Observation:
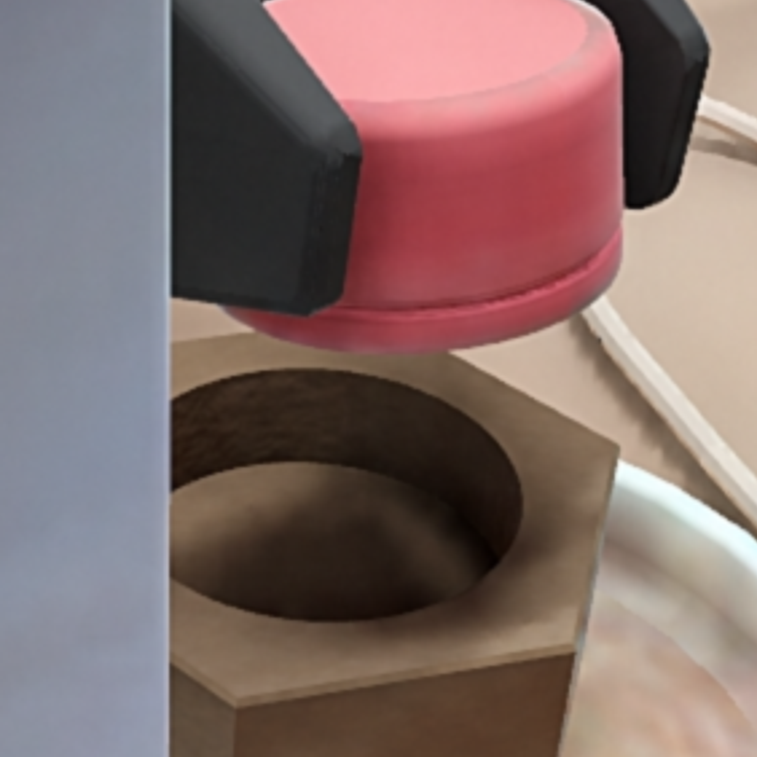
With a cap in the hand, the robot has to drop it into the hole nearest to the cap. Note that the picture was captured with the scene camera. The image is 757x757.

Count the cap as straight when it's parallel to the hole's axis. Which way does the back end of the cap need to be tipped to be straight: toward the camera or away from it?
The back end needs to be tipped toward the camera.

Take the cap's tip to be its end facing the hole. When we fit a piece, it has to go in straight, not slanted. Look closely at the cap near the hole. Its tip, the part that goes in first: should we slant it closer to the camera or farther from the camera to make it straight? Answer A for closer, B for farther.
B

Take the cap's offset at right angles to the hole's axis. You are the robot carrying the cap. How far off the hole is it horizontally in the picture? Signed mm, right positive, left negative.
+5.8 mm

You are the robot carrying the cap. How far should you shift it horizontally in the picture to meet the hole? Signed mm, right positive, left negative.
-5.8 mm

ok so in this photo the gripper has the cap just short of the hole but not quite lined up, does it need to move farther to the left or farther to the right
farther to the left

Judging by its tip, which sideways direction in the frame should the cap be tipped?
Left

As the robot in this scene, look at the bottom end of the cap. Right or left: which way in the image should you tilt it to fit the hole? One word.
left

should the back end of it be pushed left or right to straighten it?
right

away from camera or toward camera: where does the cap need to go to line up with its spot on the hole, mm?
away from camera, 3.4 mm

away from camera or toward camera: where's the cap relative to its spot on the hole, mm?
toward camera, 3.4 mm
